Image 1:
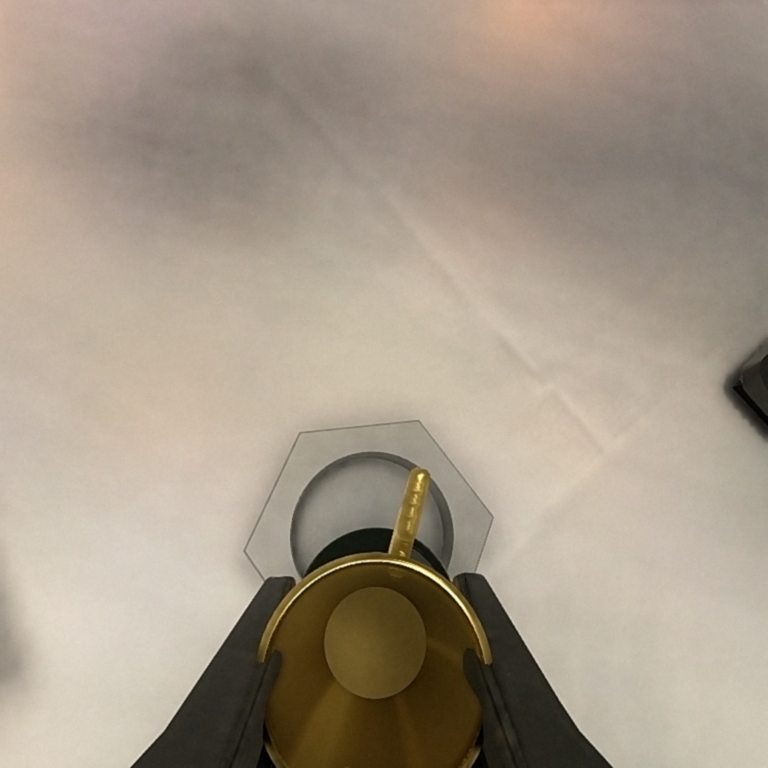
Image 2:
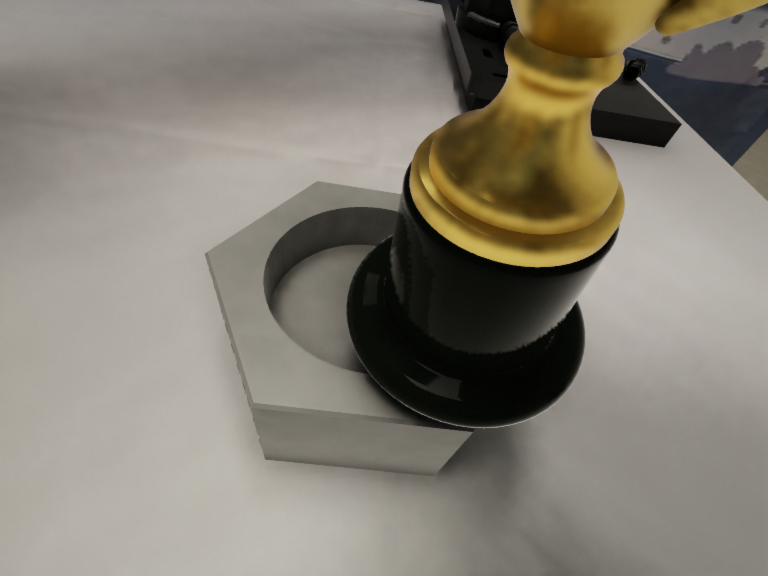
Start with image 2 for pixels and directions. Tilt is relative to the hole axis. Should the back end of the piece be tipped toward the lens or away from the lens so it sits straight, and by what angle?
Away from the lens, 6°

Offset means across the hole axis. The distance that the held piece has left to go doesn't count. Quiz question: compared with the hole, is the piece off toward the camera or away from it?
Toward it

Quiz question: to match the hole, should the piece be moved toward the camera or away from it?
Away from it

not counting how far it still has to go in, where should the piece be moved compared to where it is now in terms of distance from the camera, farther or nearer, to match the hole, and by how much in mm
farther, 9.0 mm

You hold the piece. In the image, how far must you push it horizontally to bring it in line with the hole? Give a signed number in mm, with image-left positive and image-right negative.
+20.6 mm

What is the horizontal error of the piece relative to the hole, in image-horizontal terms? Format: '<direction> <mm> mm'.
right 20.6 mm

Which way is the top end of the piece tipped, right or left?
It's tipped left.

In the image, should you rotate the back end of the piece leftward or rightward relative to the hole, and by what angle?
Rightward, 4°
